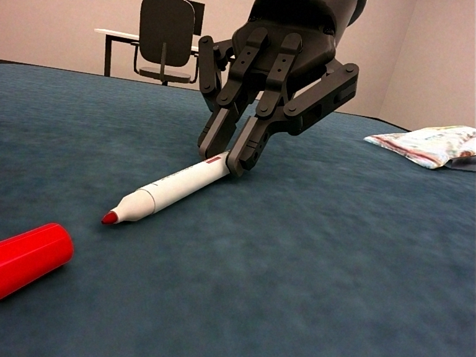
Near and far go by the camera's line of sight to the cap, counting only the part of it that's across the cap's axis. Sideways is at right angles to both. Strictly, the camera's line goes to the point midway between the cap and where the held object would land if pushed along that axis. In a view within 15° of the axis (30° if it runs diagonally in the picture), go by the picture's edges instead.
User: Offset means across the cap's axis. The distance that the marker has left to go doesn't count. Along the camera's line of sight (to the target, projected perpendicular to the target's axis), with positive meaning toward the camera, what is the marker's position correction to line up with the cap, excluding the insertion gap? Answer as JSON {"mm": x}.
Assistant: {"mm": 5.4}
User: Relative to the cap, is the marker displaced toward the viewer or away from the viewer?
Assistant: Away from the viewer
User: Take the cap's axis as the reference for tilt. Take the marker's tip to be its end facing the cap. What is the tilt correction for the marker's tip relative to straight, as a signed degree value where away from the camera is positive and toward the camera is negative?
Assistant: -1.8°
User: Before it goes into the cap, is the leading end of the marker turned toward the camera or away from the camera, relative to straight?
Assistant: away
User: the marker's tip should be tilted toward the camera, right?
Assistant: yes
